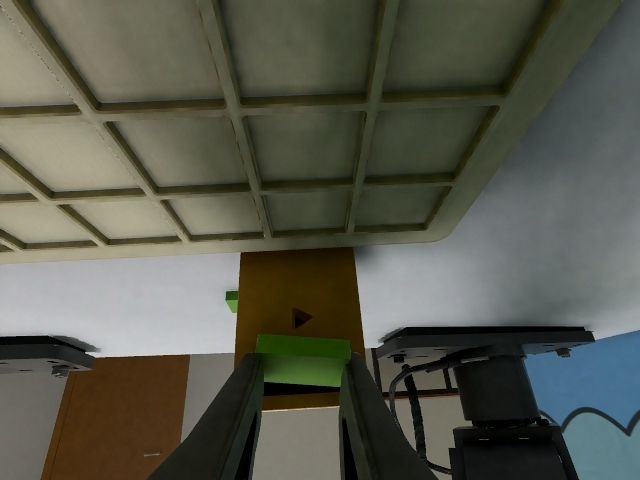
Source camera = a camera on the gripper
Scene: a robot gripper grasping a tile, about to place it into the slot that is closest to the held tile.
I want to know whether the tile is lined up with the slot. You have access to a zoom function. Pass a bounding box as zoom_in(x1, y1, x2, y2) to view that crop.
zoom_in(220, 310, 390, 480)
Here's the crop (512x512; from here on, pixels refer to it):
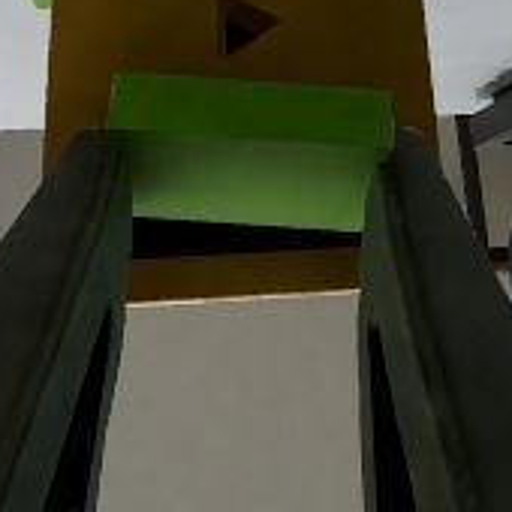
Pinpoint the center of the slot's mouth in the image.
[244, 201]
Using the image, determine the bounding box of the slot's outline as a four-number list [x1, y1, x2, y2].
[106, 144, 383, 261]
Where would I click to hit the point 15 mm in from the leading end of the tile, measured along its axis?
[249, 149]
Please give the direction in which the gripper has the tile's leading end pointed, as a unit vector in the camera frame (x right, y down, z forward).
[-0.06, 0.63, 0.77]
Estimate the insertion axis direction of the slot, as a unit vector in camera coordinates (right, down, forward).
[0.01, 0.46, 0.89]
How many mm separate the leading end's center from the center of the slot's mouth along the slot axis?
Can't tell exactly when looking along the axis: roughly 0 to 6 mm. A look from the side would help.
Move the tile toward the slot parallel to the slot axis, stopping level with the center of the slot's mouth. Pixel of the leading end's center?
[249, 202]
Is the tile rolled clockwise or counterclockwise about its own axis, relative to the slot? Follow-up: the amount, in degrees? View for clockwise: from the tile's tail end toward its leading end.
6.3° clockwise
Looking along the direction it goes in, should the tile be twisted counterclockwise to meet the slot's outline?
Yes.
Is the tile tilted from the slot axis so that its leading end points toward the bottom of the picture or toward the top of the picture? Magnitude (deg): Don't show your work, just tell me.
12.0° down
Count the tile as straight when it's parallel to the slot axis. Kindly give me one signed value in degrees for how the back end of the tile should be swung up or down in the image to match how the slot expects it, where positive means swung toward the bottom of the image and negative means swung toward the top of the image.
+12.0°
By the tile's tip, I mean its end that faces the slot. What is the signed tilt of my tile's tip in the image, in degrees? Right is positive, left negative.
-3.6°
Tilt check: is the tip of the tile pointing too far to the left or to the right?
left
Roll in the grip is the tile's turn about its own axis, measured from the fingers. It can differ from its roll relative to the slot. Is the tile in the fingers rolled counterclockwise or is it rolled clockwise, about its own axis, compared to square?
Clockwise
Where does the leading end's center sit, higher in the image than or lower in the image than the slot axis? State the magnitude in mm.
0.1 mm lower
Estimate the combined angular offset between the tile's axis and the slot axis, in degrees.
12.5
